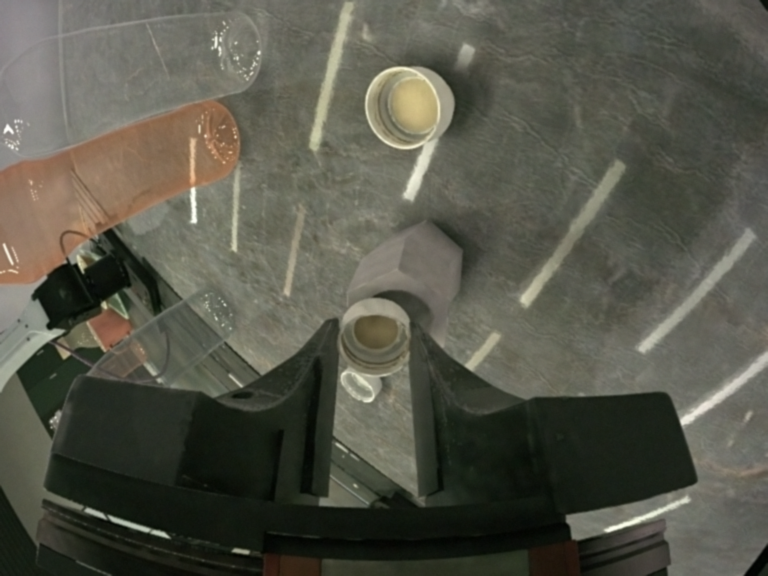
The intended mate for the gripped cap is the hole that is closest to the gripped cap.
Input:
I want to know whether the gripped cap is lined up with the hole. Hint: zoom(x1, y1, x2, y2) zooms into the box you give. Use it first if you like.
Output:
zoom(270, 210, 470, 410)
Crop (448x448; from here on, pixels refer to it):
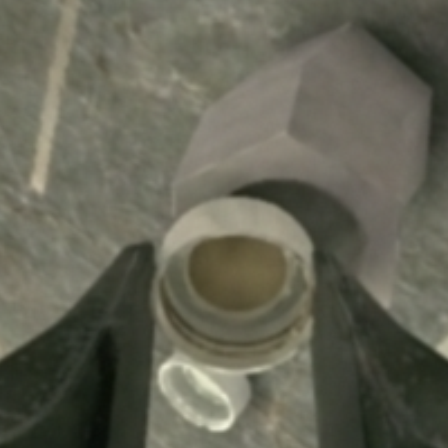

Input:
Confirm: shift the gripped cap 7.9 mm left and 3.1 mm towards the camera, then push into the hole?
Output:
Not yet. That move goes the wrong way. Tilt the gripped cap's back end 6.8° left and 7.5° away from the camera, pivoting on its leading end. Shift the gripped cap 7.9 mm right and 3.1 mm towards the camera. Then slide it straight in.

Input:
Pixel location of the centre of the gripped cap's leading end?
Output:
(237, 265)

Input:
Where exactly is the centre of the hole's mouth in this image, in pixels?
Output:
(284, 248)

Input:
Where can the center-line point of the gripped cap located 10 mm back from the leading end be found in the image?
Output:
(236, 293)

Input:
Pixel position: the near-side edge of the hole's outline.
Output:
(302, 181)

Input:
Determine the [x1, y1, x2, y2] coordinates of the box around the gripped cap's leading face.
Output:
[160, 194, 315, 329]

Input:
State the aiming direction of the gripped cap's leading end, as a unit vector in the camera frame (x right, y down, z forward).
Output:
[0.00, -0.40, 0.92]

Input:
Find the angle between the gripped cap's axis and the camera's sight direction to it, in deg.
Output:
29.9°

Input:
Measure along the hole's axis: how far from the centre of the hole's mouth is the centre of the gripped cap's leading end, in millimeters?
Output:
4.4 mm

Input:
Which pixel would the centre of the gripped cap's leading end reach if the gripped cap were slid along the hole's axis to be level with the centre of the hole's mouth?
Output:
(241, 251)

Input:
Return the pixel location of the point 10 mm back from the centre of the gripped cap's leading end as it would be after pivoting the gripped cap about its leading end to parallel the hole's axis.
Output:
(228, 297)

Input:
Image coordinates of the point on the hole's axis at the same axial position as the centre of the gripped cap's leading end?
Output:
(282, 262)
